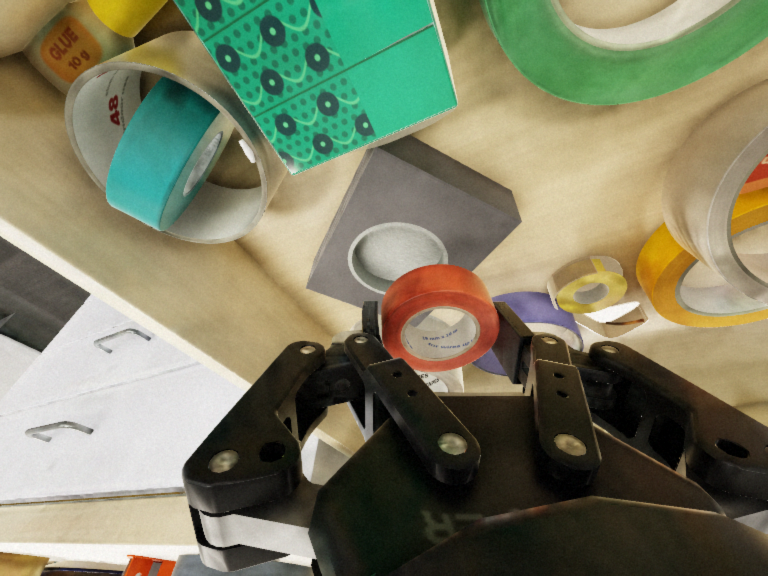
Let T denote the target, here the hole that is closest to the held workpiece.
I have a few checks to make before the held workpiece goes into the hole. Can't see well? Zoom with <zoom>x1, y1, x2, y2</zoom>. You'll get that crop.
<zoom>280, 110, 590, 420</zoom>
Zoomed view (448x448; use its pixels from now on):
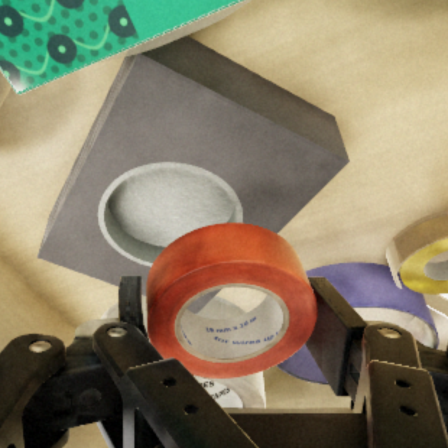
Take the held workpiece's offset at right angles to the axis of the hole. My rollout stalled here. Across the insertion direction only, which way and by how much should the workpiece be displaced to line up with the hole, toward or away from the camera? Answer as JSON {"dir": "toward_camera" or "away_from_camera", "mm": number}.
{"dir": "away_from_camera", "mm": 7}
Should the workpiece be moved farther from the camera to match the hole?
Yes
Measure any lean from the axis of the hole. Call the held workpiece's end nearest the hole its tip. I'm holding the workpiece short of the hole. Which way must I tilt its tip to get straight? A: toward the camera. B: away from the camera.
A
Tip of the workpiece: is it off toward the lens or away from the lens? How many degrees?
Away from the lens, 8°
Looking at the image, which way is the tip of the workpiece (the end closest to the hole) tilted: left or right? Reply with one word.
left
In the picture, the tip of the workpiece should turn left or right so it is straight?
right
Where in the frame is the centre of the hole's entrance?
(169, 221)
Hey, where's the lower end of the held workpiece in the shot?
(223, 285)
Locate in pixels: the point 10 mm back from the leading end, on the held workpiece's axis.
(227, 306)
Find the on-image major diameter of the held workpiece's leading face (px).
157
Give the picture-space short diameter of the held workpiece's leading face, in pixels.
114
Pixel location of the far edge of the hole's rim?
(171, 265)
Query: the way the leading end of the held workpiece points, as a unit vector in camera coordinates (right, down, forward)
[-0.01, -0.63, 0.78]
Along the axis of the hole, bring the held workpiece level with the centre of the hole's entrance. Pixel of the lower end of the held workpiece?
(220, 208)
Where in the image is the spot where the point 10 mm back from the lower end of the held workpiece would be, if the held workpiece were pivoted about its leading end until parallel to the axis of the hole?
(224, 309)
